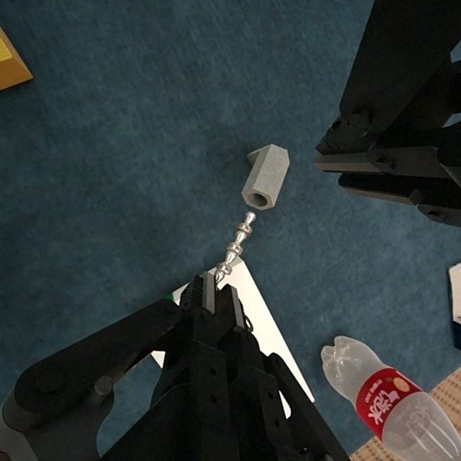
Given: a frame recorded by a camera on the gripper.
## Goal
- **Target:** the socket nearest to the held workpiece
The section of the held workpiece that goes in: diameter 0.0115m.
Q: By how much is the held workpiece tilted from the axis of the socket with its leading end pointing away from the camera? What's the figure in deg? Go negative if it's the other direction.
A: -7

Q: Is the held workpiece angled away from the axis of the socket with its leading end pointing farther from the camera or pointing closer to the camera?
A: closer

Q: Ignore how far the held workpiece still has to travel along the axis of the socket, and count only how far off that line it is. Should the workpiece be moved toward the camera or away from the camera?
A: toward the camera

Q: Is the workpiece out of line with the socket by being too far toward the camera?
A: No

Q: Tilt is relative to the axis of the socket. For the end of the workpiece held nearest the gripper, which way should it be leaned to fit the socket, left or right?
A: right
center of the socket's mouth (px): (257, 200)
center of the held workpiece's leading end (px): (252, 213)
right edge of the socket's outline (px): (267, 203)
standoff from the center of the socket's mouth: 9.3 mm
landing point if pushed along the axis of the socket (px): (255, 203)
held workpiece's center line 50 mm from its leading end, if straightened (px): (227, 275)
